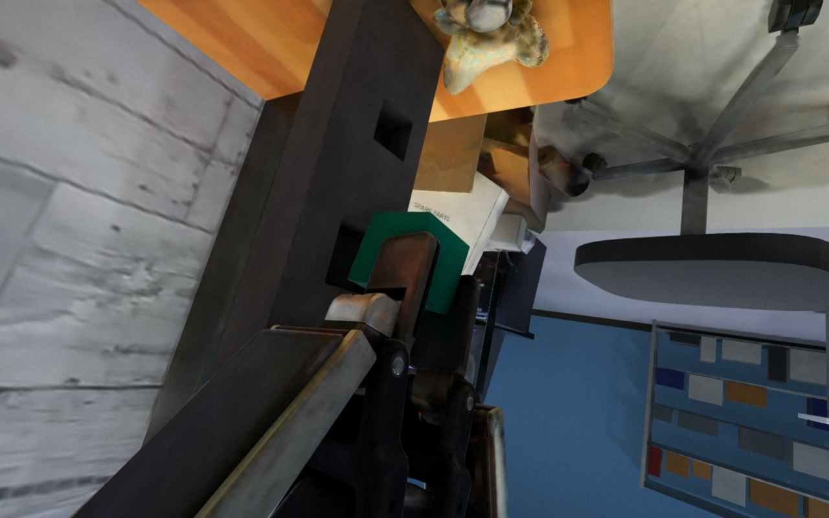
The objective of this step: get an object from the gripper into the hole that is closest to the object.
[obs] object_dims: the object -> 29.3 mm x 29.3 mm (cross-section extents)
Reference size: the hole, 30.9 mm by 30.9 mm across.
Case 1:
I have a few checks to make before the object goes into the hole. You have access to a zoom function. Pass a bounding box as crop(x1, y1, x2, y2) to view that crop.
crop(260, 140, 480, 360)
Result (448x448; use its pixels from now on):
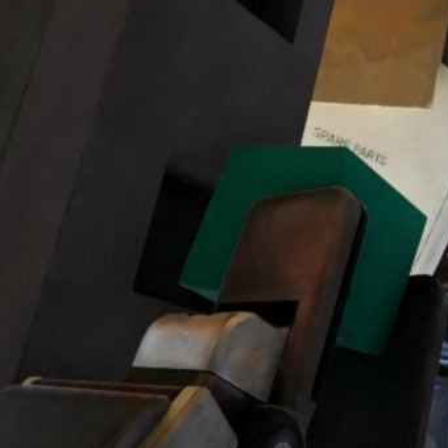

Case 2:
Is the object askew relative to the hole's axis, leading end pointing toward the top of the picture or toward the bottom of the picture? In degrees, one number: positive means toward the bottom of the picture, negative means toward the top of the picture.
-4

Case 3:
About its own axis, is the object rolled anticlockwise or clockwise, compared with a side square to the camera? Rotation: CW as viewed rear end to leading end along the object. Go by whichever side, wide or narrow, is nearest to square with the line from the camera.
Clockwise

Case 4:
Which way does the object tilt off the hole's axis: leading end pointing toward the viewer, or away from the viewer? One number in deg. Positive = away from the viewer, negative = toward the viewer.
+1

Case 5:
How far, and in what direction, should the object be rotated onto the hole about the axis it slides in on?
6 degrees counterclockwise

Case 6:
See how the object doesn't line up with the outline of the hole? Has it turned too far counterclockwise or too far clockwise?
clockwise
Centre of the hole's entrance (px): x=207, y=240
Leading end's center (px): x=254, y=241
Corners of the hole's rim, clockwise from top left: x=171, y=147, x=269, y=198, x=239, y=324, x=131, y=291
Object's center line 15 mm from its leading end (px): x=307, y=249
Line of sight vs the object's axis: 44°
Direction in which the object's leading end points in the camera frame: [-0.74, -0.10, 0.66]

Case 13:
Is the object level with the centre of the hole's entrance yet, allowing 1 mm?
No
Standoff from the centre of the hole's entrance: 14.8 mm
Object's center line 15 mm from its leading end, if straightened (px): x=309, y=244
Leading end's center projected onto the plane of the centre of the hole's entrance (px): x=206, y=239
